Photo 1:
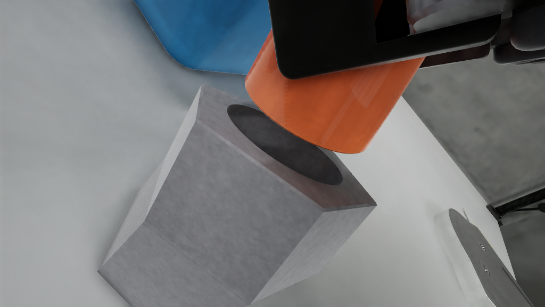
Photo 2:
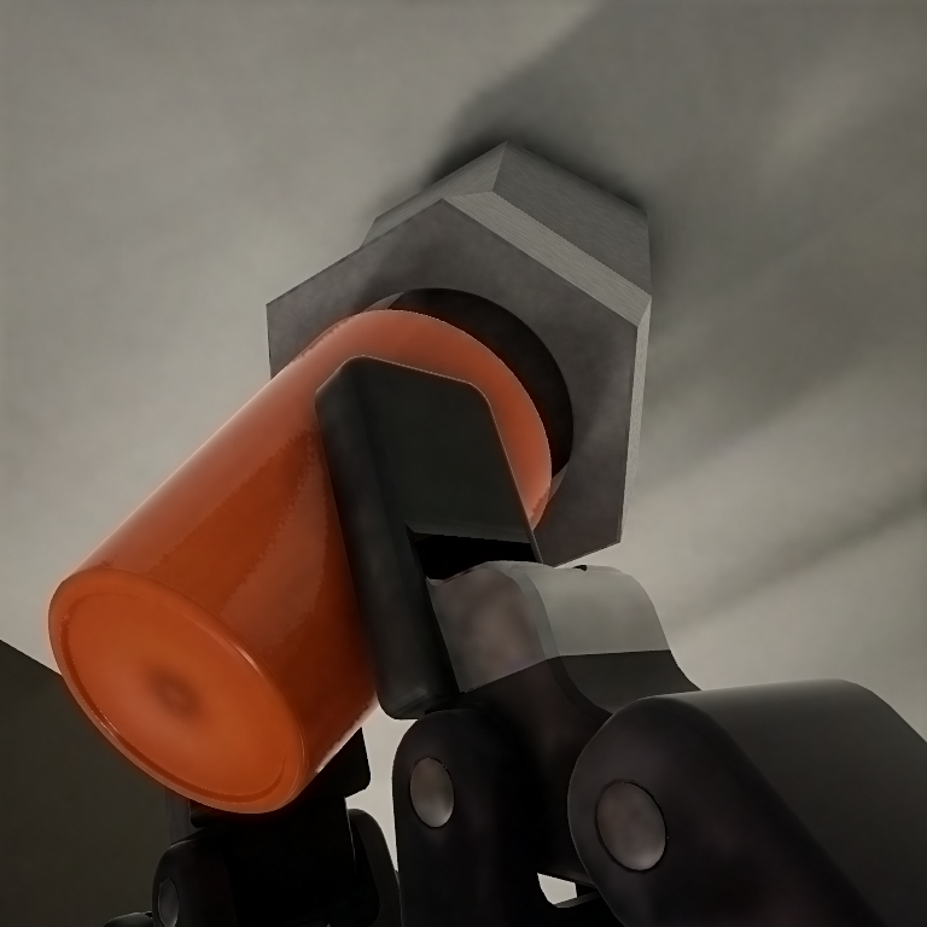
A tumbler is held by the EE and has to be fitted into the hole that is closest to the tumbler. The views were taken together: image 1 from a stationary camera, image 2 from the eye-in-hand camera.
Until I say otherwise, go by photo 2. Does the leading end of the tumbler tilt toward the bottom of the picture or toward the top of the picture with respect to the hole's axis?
up
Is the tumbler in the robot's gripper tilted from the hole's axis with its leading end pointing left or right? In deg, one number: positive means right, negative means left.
9.0
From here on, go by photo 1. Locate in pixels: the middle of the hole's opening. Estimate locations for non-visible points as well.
(286, 141)
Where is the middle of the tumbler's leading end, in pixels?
(308, 108)
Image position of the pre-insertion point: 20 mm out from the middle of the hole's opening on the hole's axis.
(323, 85)
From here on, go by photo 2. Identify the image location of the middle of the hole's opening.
(440, 423)
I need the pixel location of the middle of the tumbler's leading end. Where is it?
(415, 446)
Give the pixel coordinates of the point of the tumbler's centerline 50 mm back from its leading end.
(186, 682)
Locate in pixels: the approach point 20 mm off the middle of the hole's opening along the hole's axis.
(397, 464)
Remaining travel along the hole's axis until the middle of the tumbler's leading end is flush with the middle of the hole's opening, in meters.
0.0121 m
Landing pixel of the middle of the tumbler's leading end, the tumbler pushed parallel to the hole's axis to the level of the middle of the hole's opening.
(440, 422)
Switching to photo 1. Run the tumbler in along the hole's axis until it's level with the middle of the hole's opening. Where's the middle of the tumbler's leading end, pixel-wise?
(286, 141)
